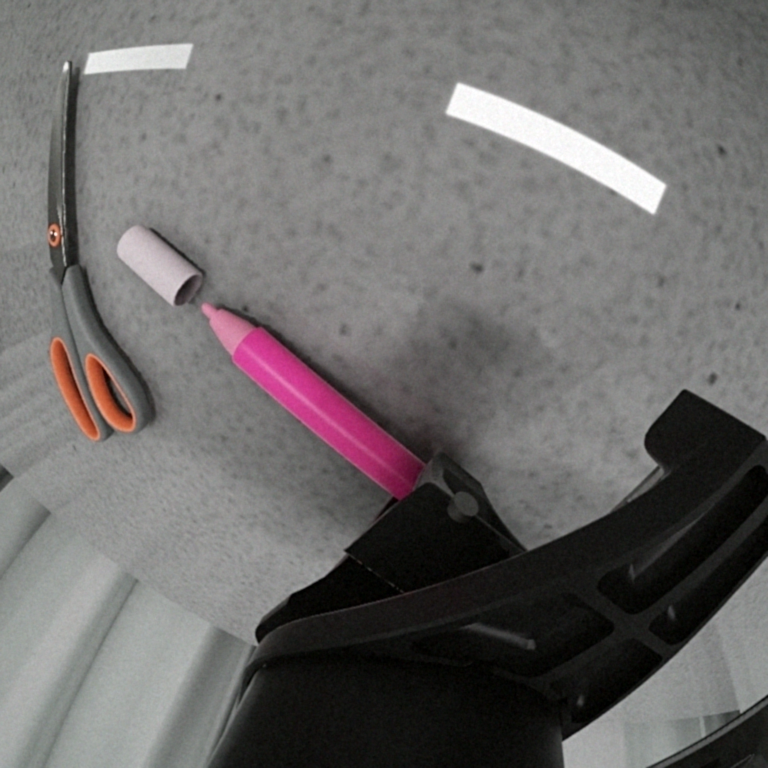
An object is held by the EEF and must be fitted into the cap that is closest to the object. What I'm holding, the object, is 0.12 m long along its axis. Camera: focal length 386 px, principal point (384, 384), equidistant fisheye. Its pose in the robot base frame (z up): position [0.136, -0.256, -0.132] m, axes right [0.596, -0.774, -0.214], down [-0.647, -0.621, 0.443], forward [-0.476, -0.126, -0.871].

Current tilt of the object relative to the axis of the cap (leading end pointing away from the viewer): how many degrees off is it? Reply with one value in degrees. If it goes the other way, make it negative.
4
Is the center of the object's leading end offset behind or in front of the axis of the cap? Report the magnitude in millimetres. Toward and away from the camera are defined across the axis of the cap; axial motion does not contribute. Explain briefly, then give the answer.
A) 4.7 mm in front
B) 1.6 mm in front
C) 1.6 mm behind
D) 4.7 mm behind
Leading end at (204, 305), cap at (187, 290)
Gap along the axis ≈ 9.9 mm
Pushed straight in, it lands at (185, 290)
Its miss has a component of 1.7 px toward the viewer
Scale that way ≈ 1.06 px/mm
Offset = 1.7 / 1.06 = 1.6 mm
Answer: B
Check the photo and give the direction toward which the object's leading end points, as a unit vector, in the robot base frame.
[-0.02, 1.00, -0.08]
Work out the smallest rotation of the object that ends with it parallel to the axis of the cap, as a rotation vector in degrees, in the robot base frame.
[5, 0, -1]
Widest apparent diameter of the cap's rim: 38 px
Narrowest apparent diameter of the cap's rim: 15 px
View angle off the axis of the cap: 66°
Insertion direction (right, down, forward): [-0.77, -0.62, -0.13]
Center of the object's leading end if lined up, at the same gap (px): (205, 305)
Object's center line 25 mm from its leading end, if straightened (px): (254, 347)
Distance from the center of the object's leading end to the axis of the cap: 1.7 mm
